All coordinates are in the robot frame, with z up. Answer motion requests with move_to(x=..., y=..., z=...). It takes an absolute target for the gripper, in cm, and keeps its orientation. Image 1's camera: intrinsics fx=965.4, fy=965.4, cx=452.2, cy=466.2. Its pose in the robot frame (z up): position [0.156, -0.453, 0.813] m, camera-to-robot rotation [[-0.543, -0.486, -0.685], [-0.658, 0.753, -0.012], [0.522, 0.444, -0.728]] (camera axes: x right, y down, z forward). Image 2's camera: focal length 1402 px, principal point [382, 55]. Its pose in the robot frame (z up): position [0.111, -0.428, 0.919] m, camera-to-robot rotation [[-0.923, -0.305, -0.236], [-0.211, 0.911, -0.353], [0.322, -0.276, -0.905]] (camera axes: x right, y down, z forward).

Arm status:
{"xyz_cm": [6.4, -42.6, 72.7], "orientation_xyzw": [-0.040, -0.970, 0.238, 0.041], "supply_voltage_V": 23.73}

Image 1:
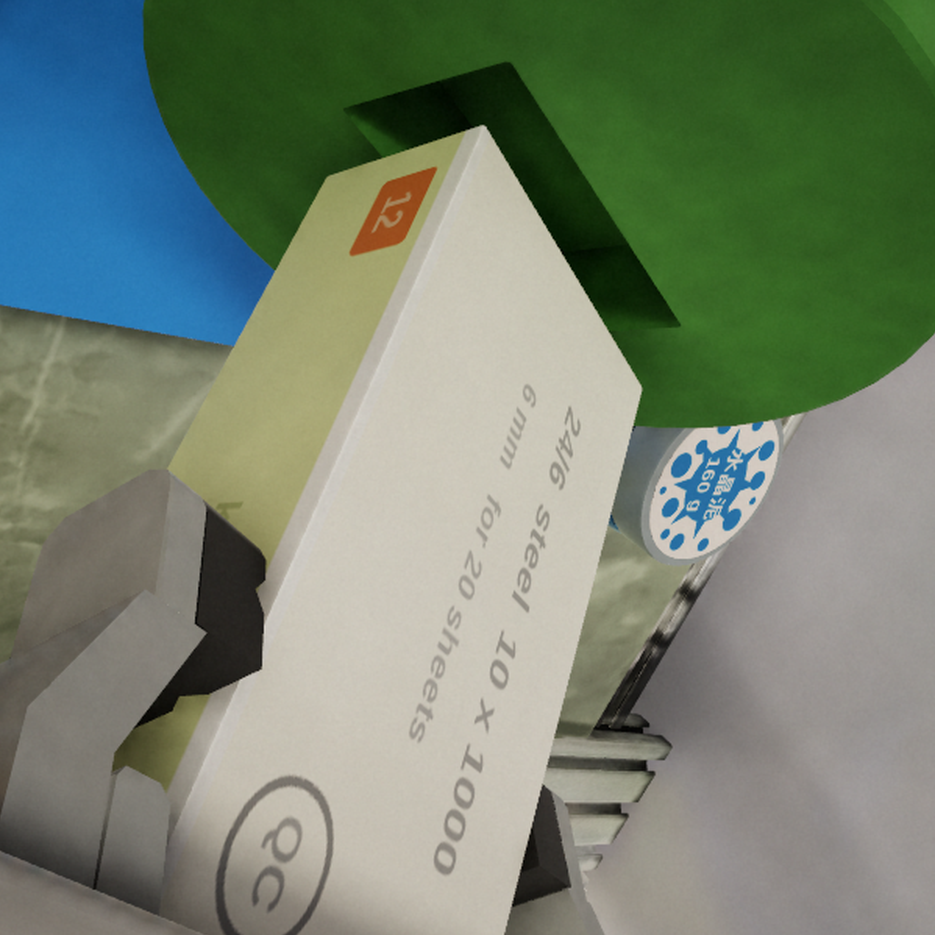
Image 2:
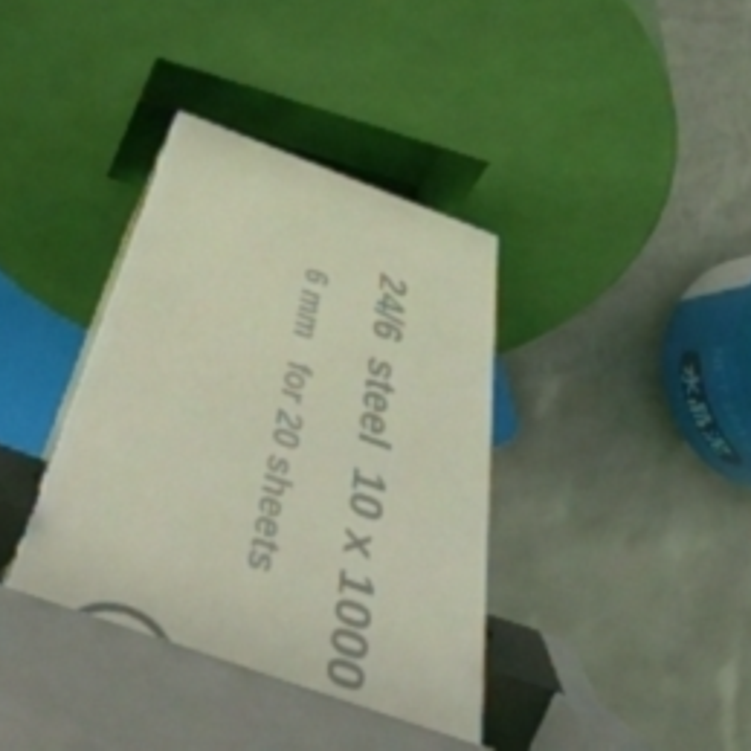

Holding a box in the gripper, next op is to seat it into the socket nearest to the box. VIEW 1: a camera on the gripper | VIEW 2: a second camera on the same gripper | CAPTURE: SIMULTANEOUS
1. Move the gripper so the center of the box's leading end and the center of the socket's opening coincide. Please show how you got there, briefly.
Now at [6.4, -42.6, 72.7]
Move by [0.5, -1.0, 0.2]
x: 6.4 + 0.5 = 6.9
y: -42.6 - 1.0 = -43.6
z: 72.7 + 0.2 = 72.9
Answer: move_to(x=6.9, y=-43.6, z=72.9)
